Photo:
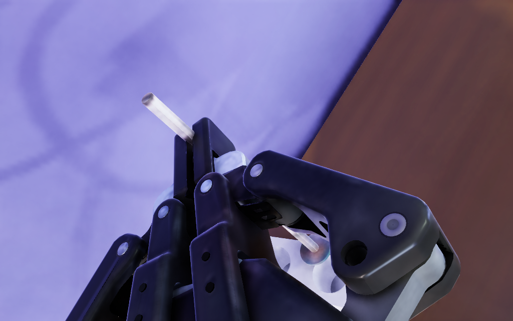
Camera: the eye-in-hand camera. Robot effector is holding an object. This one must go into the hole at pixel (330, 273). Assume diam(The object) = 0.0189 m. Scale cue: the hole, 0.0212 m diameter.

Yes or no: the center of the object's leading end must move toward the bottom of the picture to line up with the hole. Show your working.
Leading end at (316, 249), hole at (330, 273)
Gap along the axis ≈ 7.1 mm
Pushed straight in, it lands at (321, 253)
Its miss has a component of 21.2 px toward the top of the picture
Scale that way ≈ 1.72 px/mm
Offset = 21.2 / 1.72 = 12.3 mm
Answer: Yes
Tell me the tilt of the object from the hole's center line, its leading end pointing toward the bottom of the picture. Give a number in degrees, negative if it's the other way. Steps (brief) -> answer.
Leading end at (316, 249)
50 mm back along its center line: (270, 208)
If it were straight, that would be at (275, 213)
The difference has a component of 6.6 px toward the top of the picture
At about 1.86 px/mm, that's 6.6 / 1.86 = 3.5 mm
Its back end leans asin(3.5 / 50) = 4° that way, so its leading end points toward the bottom of the picture
Answer: 4
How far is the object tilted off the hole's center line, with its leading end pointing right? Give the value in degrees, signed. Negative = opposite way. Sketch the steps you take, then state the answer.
Leading end at (316, 249)
50 mm back along its center line: (270, 208)
If it were straight, that would be at (275, 213)
The difference has a component of 5.4 px left
At about 1.91 px/mm, that's 5.4 / 1.91 = 2.8 mm
Its back end leans asin(2.8 / 50) = 3° that way, so its leading end points right
Answer: 3
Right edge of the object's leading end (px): (331, 246)
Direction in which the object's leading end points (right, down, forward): [0.54, 0.53, 0.66]
